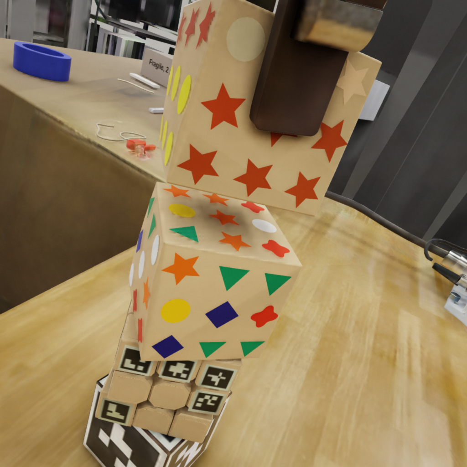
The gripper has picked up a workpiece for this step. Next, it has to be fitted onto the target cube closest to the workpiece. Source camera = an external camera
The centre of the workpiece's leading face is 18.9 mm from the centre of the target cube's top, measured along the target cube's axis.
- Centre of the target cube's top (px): (224, 217)
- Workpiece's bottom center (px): (228, 178)
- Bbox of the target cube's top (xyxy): [157, 178, 304, 264]
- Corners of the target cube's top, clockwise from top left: (157, 178), (264, 202), (304, 264), (164, 241)
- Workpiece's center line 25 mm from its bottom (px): (248, 116)
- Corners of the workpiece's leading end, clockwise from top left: (157, 144), (269, 173), (315, 219), (165, 185)
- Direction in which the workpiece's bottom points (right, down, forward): [-0.30, 0.88, 0.36]
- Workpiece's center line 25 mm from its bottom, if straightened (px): (248, 117)
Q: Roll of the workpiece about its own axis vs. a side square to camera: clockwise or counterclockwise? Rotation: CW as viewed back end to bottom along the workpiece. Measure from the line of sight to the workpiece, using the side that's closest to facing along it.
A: Counterclockwise
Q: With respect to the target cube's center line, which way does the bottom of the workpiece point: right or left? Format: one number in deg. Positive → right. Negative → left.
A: 1
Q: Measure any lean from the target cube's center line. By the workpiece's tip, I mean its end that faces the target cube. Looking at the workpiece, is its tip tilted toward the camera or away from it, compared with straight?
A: toward
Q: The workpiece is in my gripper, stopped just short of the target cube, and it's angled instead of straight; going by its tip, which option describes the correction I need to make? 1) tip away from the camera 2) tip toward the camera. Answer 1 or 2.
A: 1
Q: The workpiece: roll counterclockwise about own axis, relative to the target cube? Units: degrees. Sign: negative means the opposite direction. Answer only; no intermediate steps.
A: -1
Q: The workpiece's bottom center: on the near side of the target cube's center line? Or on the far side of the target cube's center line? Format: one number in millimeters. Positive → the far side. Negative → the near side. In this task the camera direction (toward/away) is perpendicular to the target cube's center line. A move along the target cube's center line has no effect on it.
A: -4.0
